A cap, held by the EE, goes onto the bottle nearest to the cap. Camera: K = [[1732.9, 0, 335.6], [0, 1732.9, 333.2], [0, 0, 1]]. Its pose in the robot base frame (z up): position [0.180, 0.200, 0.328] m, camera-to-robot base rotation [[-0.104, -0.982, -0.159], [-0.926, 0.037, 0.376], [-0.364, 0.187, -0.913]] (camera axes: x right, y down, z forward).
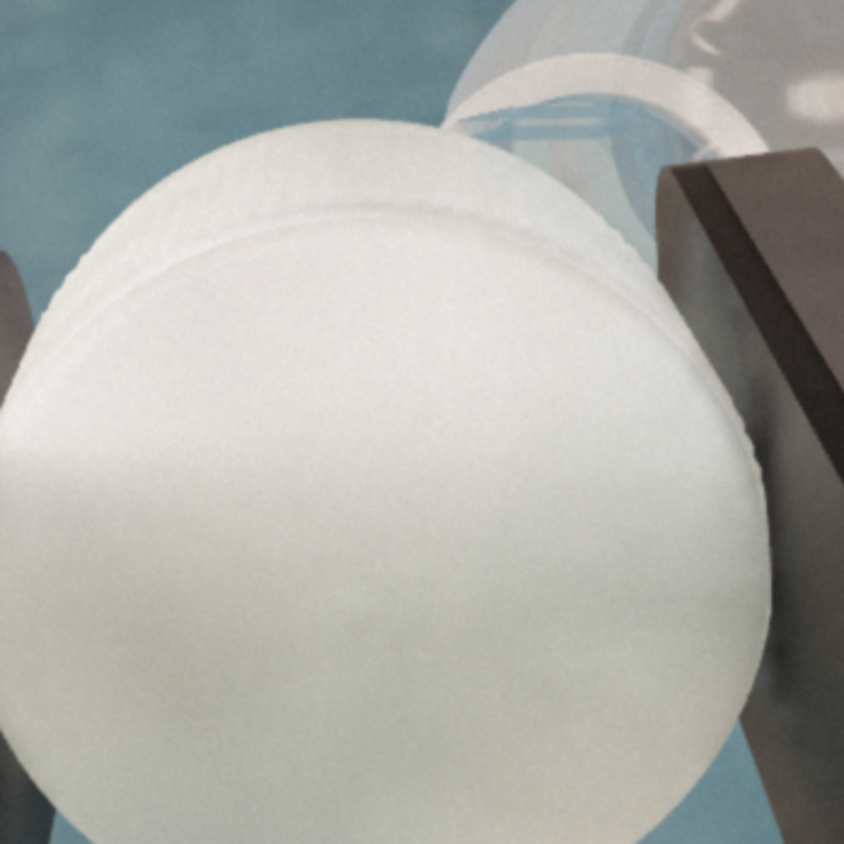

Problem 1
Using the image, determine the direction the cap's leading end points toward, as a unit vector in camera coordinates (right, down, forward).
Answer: [-0.01, -0.33, 0.95]

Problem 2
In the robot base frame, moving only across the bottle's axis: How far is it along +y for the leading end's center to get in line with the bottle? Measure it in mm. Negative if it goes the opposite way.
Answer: 2.0

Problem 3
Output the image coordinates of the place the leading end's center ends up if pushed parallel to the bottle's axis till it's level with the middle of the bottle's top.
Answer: (560, 299)

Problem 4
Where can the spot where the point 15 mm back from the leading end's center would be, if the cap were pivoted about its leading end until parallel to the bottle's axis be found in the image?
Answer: (222, 532)

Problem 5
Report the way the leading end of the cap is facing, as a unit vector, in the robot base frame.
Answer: [0.17, 0.35, -0.92]

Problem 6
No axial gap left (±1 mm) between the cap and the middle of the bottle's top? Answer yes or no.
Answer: no

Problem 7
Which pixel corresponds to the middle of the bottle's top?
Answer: (531, 297)

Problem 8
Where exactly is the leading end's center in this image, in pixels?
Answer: (357, 439)

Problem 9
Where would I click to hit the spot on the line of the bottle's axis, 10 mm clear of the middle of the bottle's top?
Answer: (489, 324)

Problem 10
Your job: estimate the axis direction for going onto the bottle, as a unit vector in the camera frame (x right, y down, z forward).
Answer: [0.36, -0.19, 0.91]

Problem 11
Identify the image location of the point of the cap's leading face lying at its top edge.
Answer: (359, 117)

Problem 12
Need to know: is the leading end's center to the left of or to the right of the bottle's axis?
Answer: right

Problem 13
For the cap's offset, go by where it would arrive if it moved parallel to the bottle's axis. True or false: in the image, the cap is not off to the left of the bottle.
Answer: True

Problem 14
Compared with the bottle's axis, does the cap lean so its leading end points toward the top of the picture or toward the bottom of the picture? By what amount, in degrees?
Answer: up, 7°

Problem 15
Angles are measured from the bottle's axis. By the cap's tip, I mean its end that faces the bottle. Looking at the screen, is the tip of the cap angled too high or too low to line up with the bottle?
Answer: Too high

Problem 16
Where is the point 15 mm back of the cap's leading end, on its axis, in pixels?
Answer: (366, 588)
